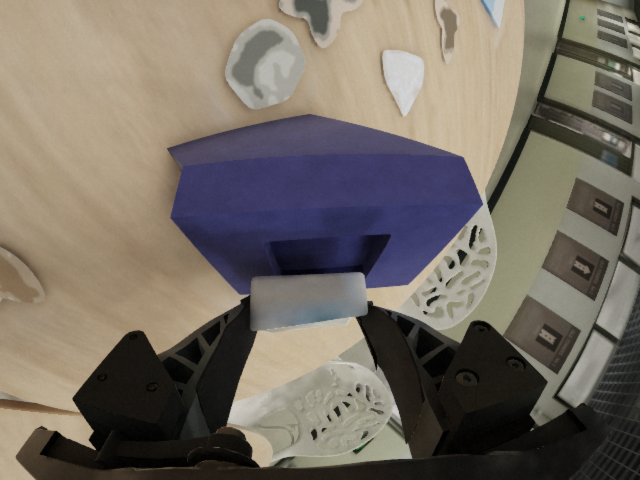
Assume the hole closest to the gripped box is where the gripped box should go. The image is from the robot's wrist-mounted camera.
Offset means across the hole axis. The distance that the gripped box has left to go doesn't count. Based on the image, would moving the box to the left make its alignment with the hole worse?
Yes
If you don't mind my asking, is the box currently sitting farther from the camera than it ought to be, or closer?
farther
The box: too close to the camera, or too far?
Too far
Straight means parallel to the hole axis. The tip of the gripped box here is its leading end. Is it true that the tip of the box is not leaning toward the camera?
No
